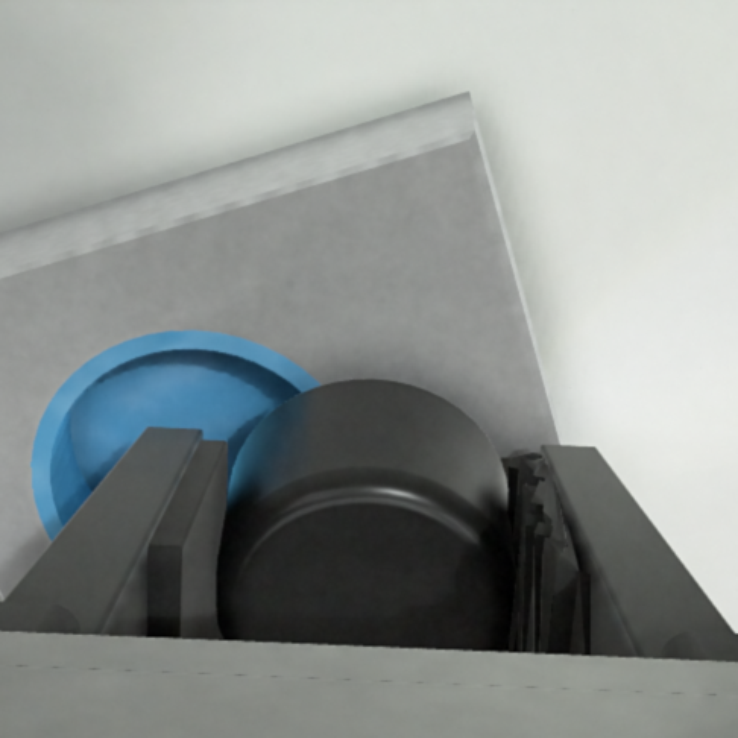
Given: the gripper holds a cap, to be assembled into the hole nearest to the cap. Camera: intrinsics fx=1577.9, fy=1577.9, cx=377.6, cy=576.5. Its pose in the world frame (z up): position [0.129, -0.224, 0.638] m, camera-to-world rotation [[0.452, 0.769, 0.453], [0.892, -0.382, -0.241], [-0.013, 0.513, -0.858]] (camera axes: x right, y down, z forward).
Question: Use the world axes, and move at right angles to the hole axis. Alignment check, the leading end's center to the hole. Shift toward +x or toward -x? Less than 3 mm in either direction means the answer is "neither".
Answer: -x
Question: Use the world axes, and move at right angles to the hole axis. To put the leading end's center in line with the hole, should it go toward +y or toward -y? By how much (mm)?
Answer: 19 mm -y
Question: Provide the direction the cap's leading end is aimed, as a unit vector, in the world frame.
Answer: [-0.05, 0.03, -1.00]
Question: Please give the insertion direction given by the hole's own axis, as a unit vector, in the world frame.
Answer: [0.00, 0.00, -1.00]
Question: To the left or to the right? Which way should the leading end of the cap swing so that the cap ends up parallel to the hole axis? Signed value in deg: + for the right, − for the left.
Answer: 0.5
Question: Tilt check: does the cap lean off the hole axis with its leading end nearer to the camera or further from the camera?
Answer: Nearer
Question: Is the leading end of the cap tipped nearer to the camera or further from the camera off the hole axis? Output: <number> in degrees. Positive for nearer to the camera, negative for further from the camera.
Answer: 3.3
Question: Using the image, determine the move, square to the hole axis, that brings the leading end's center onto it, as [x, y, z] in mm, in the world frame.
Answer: [-9.9, -18.6, 0.0]
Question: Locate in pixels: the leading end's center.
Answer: (368, 501)
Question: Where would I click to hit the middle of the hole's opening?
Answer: (198, 487)
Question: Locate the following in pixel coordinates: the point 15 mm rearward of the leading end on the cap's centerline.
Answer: (366, 570)
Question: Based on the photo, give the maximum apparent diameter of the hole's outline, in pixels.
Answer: 299
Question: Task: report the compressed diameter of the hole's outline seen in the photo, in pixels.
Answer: 260
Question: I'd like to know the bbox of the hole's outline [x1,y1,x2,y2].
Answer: [50, 349, 346, 612]
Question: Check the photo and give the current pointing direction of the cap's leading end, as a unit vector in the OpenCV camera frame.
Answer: [0.01, -0.56, 0.83]
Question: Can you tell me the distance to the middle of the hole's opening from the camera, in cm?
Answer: 19.7 cm
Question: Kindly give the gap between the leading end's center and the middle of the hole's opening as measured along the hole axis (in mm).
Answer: 3
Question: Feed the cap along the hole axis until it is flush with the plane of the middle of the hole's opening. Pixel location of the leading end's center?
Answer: (369, 490)
